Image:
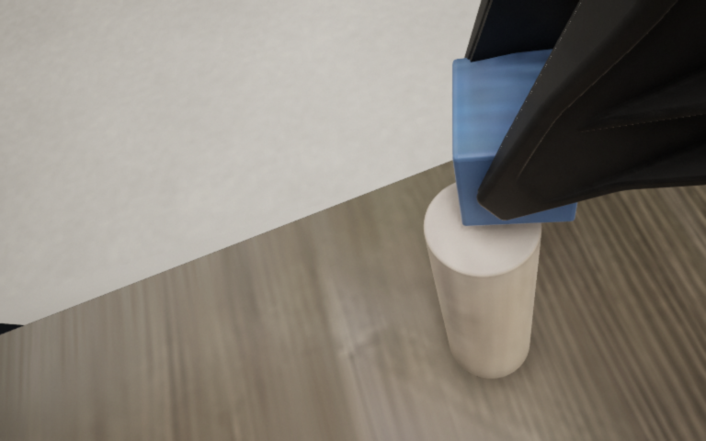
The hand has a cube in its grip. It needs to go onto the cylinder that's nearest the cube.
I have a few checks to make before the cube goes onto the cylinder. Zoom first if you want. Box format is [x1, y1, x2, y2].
[340, 30, 640, 330]
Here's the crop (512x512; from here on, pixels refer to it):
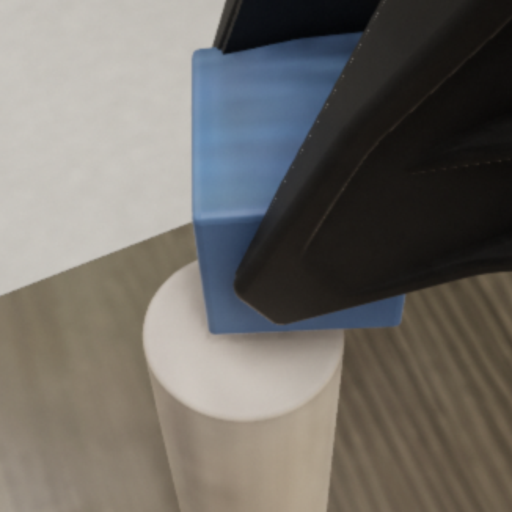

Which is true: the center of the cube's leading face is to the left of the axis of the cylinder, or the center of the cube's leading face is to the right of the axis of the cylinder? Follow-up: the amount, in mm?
right, 8.6 mm

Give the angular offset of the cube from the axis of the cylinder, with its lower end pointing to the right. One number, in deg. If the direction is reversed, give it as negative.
1

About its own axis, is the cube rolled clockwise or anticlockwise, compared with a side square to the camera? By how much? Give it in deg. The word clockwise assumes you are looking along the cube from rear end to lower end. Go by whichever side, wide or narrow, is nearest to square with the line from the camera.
anticlockwise, 3°

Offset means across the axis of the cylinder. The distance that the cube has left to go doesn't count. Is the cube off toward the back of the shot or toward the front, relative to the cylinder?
Toward the back
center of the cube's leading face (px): (297, 247)
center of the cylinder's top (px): (240, 329)
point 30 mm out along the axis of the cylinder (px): (233, 211)
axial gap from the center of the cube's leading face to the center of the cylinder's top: 2.6 mm
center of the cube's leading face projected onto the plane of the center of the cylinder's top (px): (297, 257)
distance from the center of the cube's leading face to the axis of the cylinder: 15.3 mm
